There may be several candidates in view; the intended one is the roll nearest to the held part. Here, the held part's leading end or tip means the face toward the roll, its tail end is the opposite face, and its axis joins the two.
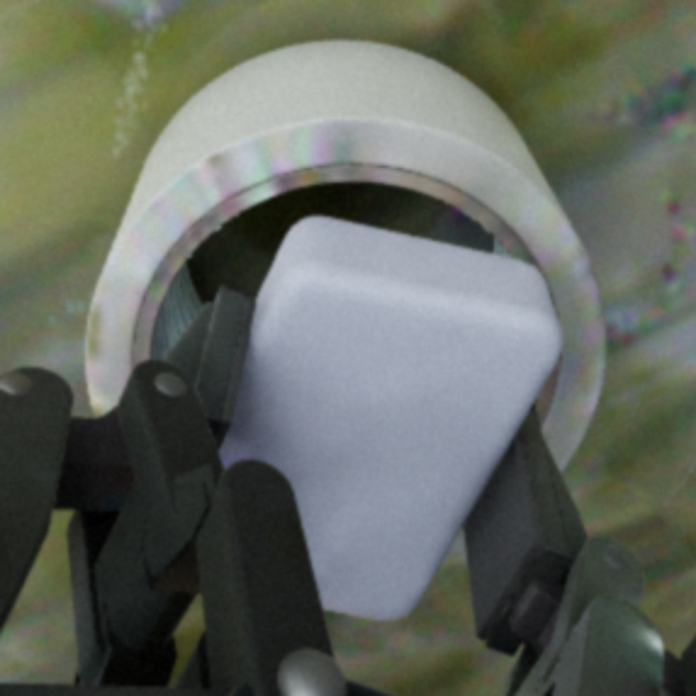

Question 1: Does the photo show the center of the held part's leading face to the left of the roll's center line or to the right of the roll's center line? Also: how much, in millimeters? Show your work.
Leading end at [354, 381], roll at [349, 365]
Gap along the axis ≈ 4.8 mm
Pushed straight on, it lands at [353, 367]
Its miss has a component of 3.7 px right
Scale that way ≈ 5.27 px/mm
Offset = 3.7 / 5.27 = 0.7 mm
Final answer: right, 0.7 mm
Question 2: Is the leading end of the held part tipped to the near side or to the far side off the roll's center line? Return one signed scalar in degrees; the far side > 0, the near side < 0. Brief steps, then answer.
Leading end at [354, 381]
20 mm back along its center line: [353, 449]
If it were straight, that would be at [360, 448]
The difference has a component of 0.1 px to the far side
At about 5.16 px/mm, that's 0.1 / 5.16 = 0.0 mm
Its tail end leans asin(0.0 / 20) = 0° that way
Final answer: 0
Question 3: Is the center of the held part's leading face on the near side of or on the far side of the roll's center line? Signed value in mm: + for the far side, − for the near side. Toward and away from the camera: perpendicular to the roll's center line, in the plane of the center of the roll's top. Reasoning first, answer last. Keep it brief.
Leading end at [354, 381], roll at [349, 365]
Gap along the axis ≈ 4.8 mm
Pushed straight on, it lands at [353, 367]
Its miss has a component of 2.4 px to the far side
Scale that way ≈ 4.67 px/mm
Offset = 2.4 / 4.67 = 0.5 mm
Final answer: +0.5
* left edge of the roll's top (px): [85, 388]
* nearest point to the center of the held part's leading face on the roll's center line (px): [350, 379]
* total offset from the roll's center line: 0.9 mm
